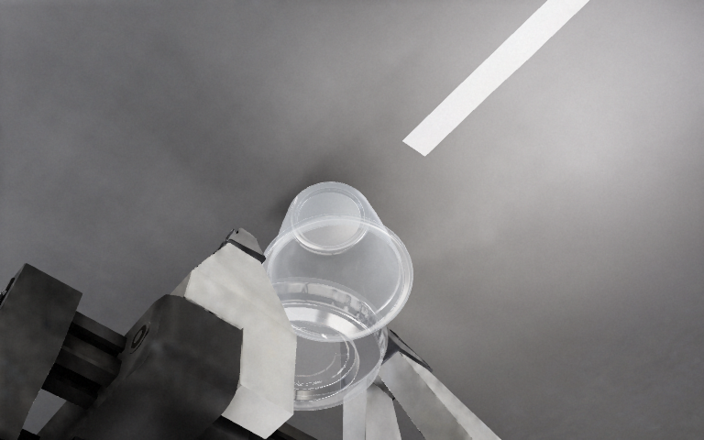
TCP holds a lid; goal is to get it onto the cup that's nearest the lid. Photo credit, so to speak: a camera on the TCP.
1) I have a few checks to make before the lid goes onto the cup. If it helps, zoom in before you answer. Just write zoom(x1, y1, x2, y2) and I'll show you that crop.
zoom(110, 100, 450, 440)
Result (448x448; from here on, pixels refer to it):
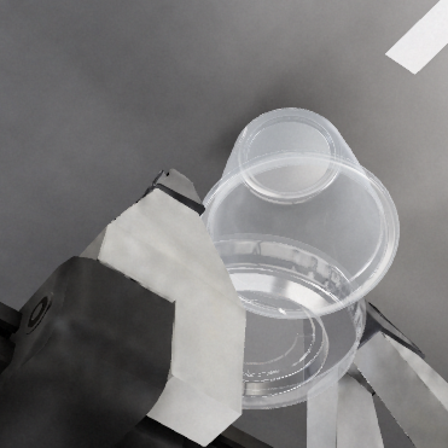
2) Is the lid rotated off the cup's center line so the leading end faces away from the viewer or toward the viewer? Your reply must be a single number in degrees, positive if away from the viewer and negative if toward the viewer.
-6
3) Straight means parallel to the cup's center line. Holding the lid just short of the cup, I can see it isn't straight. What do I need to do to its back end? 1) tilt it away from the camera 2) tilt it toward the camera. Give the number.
2
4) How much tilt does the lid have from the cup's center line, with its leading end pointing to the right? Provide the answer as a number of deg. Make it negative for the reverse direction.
+5
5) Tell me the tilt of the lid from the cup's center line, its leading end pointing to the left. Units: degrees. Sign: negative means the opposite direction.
-5
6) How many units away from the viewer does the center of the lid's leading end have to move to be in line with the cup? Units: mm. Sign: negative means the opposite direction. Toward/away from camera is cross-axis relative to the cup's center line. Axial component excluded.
-11.1
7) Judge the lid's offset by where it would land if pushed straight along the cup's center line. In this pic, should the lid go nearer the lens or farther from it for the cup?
Nearer
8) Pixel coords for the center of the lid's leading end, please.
(252, 316)
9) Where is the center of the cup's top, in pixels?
(297, 242)
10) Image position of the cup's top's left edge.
(192, 248)
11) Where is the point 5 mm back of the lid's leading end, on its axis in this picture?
(250, 335)
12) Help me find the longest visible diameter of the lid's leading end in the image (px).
229 px
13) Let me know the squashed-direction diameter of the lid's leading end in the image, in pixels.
156 px
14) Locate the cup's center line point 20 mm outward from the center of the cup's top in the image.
(303, 304)
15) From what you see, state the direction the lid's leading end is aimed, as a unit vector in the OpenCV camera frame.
[0.00, -0.61, 0.79]
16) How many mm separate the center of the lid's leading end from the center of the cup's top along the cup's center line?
9.8 mm
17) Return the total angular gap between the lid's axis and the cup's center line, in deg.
8°
